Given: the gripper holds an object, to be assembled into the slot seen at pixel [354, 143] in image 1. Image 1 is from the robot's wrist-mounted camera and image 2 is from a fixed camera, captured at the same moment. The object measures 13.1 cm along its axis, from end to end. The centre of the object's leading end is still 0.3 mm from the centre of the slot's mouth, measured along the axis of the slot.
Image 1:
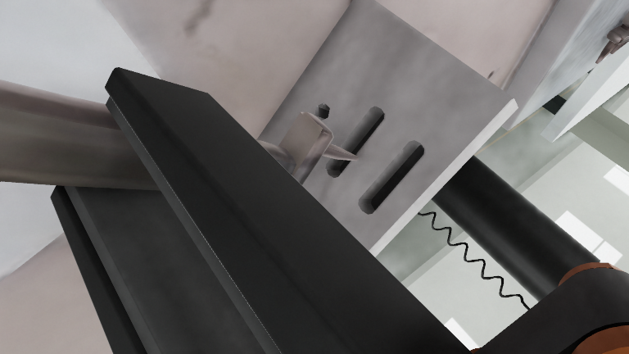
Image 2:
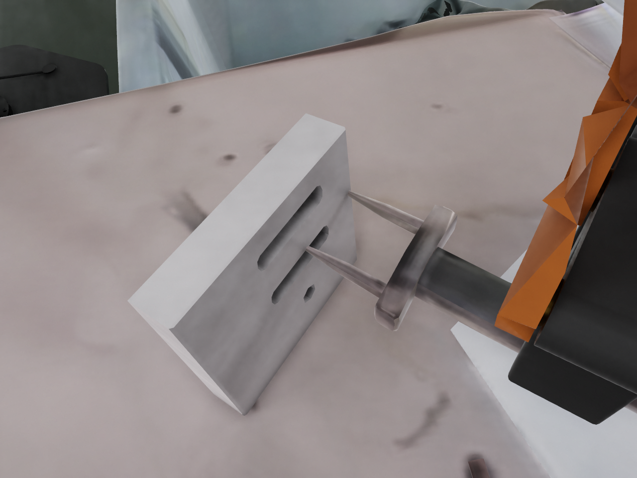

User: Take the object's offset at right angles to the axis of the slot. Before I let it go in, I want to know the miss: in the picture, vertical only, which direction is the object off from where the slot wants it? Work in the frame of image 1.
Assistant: Down

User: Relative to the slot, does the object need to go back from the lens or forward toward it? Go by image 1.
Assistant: Forward toward the lens, 4.4 mm.

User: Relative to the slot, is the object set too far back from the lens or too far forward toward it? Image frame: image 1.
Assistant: Too far back from the lens, 4.4 mm.

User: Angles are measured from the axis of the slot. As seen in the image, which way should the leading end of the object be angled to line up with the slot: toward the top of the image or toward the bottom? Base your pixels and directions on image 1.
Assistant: top

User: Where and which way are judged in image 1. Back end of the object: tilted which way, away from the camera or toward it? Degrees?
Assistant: Away from the camera, 4°

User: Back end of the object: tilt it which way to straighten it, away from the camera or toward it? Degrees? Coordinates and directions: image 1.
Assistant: Toward the camera, 4°
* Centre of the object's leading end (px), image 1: (336, 184)
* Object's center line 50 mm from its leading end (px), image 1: (230, 168)
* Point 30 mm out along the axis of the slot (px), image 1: (306, 130)
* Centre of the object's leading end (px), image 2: (328, 219)
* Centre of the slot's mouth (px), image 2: (301, 263)
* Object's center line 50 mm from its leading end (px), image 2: (481, 296)
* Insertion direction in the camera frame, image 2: [-0.82, -0.40, 0.40]
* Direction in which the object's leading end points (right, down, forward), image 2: [-0.83, -0.44, 0.34]
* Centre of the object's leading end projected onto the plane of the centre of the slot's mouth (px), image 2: (327, 219)
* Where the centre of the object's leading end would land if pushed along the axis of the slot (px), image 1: (336, 184)

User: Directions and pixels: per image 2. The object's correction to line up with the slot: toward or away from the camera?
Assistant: Toward

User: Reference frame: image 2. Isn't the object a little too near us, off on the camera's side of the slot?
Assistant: No

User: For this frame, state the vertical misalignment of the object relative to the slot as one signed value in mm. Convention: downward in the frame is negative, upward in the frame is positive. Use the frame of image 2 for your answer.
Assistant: +15.8 mm

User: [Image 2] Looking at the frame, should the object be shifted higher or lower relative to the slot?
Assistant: Lower
